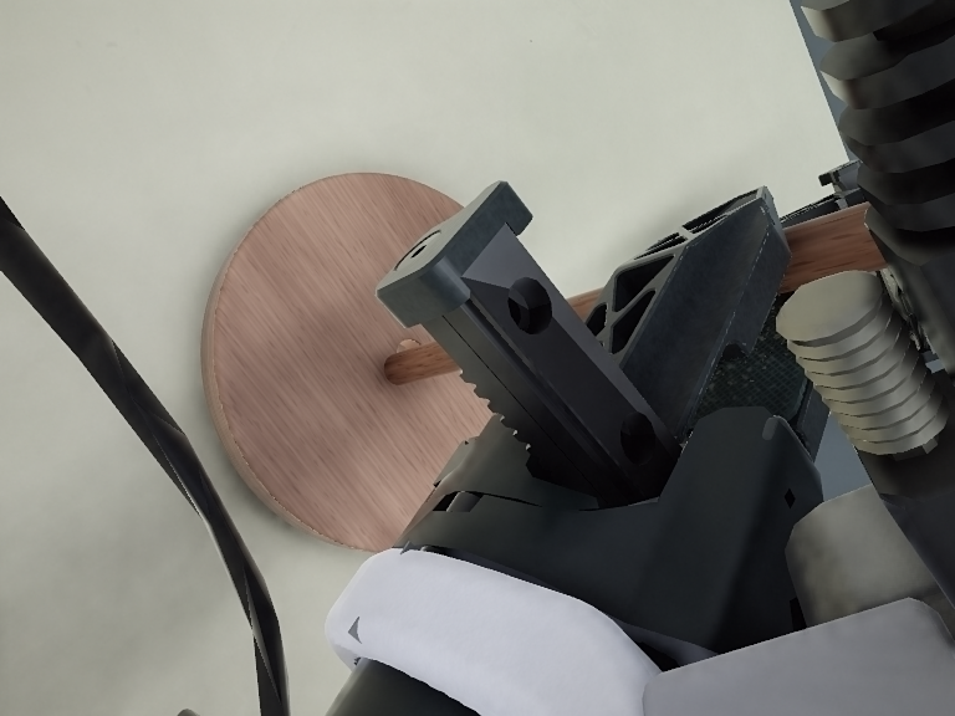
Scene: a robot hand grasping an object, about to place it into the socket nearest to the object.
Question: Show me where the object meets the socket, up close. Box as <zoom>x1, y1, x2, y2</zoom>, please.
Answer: <zoom>340, 300, 470, 430</zoom>
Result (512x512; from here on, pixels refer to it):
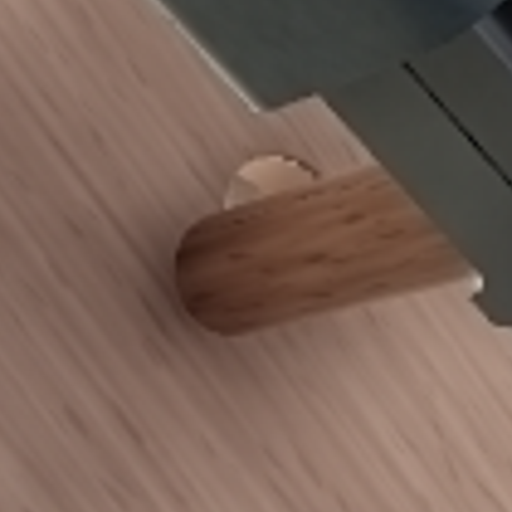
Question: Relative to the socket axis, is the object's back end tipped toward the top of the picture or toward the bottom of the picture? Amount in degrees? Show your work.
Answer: Leading end at (226, 274)
30 mm back along its center line: (401, 226)
If it were straight, that would be at (407, 222)
The difference has a component of 2.1 px toward the bottom of the picture
At about 11.67 px/mm, that's 2.1 / 11.67 = 0.2 mm
Its back end leans asin(0.2 / 30) = 0° that way
=> 0 deg
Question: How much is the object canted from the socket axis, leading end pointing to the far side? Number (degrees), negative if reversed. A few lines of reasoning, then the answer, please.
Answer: Leading end at (226, 274)
30 mm back along its center line: (401, 226)
If it were straight, that would be at (407, 222)
The difference has a component of 6.4 px to the near side
At about 9.41 px/mm, that's 6.4 / 9.41 = 0.7 mm
Its back end leans asin(0.7 / 30) = 1° that way, so its leading end points to the far side
=> 1
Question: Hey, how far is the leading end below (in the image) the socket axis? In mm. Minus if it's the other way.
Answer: 3.5
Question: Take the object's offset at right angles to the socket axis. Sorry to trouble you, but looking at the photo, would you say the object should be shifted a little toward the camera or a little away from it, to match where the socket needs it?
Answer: away
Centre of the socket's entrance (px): (283, 219)
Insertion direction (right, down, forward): [-0.61, 0.16, 0.77]
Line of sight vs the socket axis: 34 deg
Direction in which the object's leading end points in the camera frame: [-0.60, 0.15, 0.79]
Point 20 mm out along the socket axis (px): (401, 183)
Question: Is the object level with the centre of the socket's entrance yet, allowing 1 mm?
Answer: Yes
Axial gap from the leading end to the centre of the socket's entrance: 0.3 mm
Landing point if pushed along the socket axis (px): (225, 275)
